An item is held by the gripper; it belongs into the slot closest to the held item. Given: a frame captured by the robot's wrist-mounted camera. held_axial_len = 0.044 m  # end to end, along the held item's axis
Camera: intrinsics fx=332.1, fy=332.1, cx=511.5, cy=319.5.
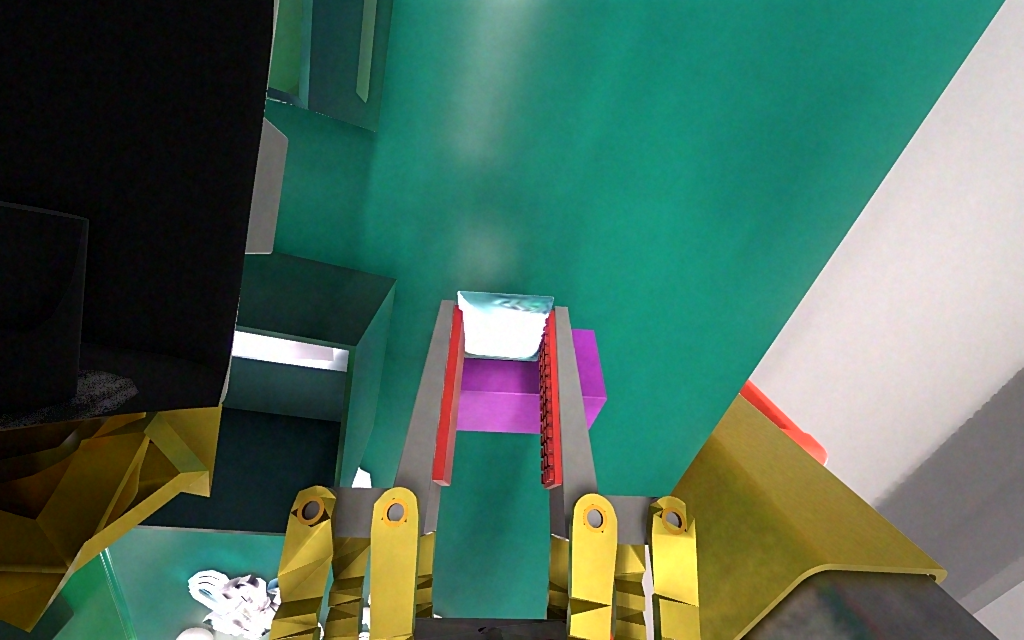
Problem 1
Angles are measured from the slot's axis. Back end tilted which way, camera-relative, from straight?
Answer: Toward the camera.
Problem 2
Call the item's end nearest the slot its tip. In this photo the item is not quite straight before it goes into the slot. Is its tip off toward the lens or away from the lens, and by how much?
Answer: Away from the lens, 6°
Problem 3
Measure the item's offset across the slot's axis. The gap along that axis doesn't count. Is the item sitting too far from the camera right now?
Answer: No
